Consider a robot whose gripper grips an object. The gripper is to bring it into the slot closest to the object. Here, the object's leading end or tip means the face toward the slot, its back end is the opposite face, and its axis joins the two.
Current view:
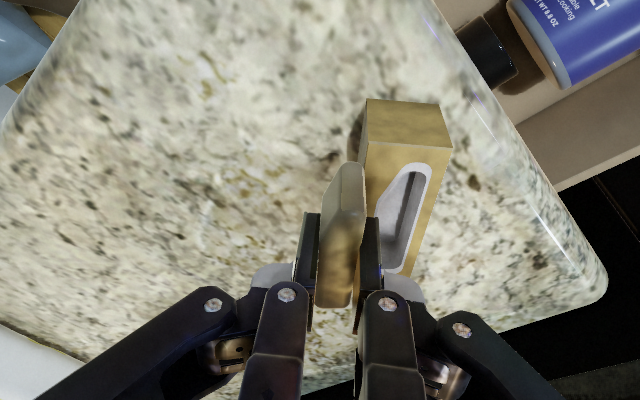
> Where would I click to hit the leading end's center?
(337, 214)
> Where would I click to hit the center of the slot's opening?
(392, 226)
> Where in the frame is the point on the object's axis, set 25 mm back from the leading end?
(335, 264)
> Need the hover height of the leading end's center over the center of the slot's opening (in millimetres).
1.9 mm
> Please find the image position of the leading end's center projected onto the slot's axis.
(393, 229)
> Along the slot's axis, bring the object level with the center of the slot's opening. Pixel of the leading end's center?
(337, 211)
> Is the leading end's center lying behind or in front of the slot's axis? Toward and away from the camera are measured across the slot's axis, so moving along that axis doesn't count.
In front
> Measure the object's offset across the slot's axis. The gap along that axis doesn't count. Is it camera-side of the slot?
Yes.
